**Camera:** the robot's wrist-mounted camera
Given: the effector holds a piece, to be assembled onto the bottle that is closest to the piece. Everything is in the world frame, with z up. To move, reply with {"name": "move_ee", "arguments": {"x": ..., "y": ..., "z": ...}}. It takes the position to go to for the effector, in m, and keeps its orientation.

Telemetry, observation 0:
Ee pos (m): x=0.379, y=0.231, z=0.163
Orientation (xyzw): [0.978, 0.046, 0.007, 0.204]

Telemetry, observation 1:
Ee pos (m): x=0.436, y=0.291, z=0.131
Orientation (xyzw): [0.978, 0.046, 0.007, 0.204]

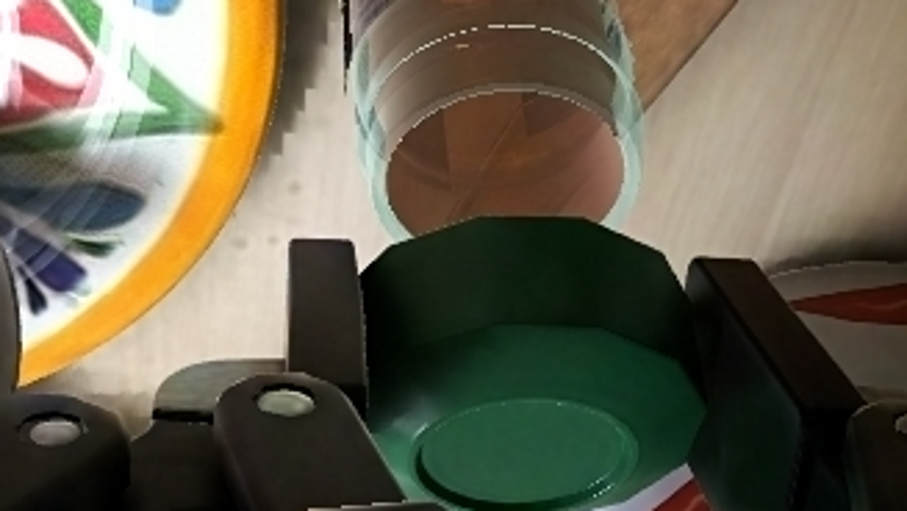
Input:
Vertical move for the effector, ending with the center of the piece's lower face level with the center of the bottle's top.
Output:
{"name": "move_ee", "arguments": {"x": 0.436, "y": 0.291, "z": 0.106}}
